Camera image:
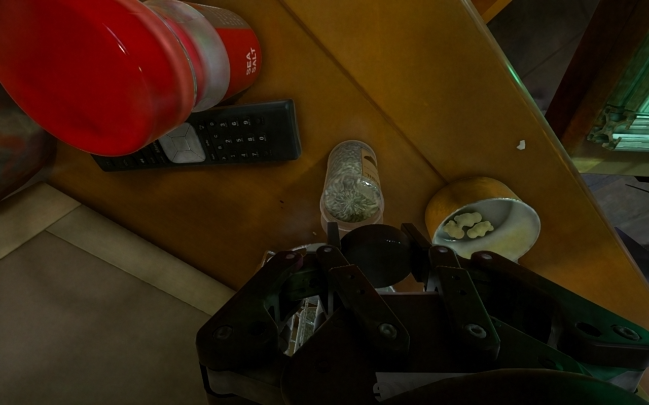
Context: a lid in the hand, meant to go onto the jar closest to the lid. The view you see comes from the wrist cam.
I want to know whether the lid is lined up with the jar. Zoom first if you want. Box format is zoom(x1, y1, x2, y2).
zoom(240, 140, 430, 330)
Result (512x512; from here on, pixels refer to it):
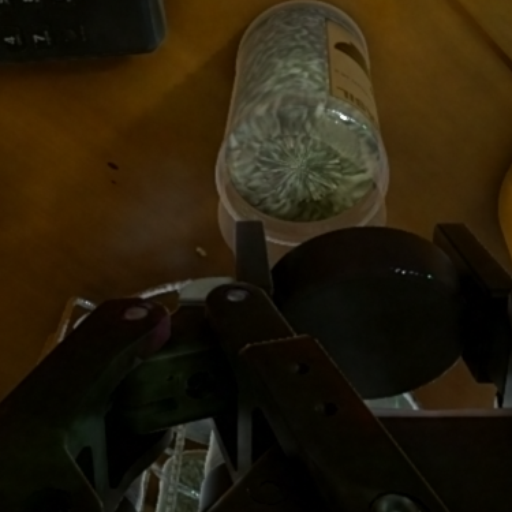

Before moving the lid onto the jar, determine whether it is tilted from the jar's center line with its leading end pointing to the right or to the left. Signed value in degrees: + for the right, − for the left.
-4

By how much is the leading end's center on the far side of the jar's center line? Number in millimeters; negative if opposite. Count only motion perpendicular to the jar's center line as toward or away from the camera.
13.1

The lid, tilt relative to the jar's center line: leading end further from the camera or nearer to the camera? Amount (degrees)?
4 degrees nearer

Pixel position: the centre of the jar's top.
(301, 183)

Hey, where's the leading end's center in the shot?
(358, 297)

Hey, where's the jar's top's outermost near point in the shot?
(295, 108)

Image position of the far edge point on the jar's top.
(305, 249)

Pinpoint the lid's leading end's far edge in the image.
(358, 357)

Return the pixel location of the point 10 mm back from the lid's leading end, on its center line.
(364, 332)

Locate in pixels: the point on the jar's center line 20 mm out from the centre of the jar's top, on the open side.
(301, 234)

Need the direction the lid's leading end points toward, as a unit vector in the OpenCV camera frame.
[0.01, -0.61, 0.79]

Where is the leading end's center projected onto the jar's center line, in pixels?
(300, 255)

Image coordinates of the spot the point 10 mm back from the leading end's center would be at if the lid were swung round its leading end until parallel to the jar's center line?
(361, 330)

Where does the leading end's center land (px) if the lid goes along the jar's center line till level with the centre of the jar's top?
(351, 222)
